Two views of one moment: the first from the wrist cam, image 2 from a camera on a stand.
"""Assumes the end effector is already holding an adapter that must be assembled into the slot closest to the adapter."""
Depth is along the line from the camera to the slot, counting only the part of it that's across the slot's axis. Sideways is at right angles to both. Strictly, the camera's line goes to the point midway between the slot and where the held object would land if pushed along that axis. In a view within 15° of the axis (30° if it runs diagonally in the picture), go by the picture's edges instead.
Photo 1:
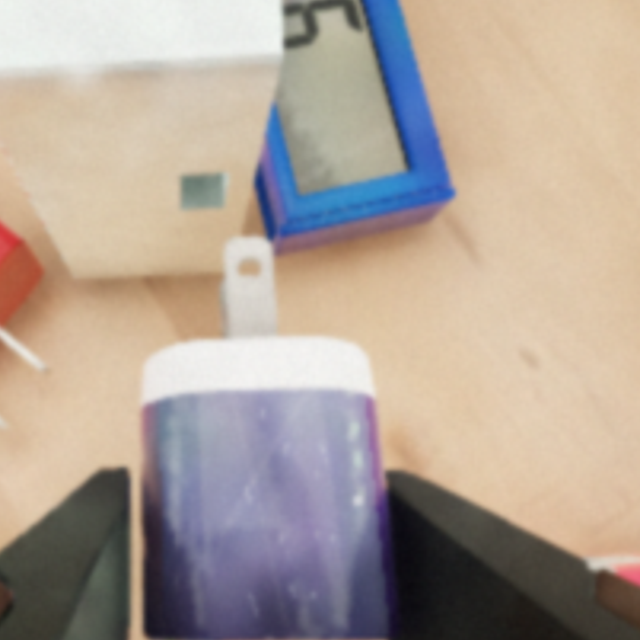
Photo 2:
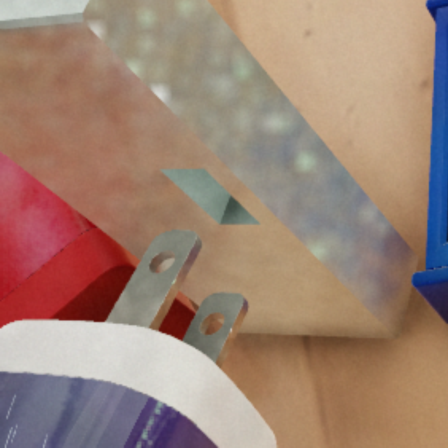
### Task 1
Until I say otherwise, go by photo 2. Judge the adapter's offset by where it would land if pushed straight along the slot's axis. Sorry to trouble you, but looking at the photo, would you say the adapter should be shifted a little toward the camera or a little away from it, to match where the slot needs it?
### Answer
away
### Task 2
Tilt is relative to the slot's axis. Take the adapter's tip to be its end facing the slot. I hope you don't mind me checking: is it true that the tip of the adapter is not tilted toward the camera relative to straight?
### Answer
Yes
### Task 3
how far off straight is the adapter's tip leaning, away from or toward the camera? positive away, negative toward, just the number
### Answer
+7°
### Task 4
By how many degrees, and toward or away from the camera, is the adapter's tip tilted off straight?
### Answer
7 degrees, away from the camera.
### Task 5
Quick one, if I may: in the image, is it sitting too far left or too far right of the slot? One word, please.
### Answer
right
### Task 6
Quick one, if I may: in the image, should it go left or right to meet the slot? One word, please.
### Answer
left
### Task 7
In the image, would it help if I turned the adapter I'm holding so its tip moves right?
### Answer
No
